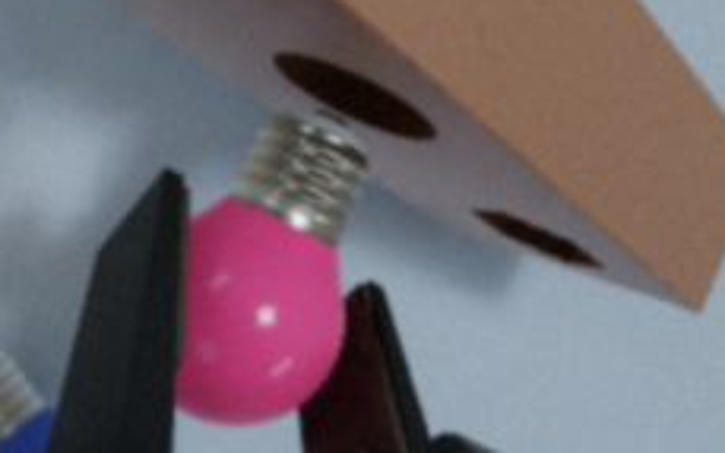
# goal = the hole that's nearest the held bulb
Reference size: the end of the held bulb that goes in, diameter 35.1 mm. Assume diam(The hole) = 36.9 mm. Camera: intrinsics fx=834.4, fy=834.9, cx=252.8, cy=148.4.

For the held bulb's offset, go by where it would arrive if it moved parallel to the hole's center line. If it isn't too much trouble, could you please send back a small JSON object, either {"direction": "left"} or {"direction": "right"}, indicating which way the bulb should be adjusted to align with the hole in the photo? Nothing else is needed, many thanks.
{"direction": "right"}

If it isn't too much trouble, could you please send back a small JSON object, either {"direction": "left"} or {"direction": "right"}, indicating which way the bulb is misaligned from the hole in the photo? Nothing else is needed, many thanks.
{"direction": "left"}

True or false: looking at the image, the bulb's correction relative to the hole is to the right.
True
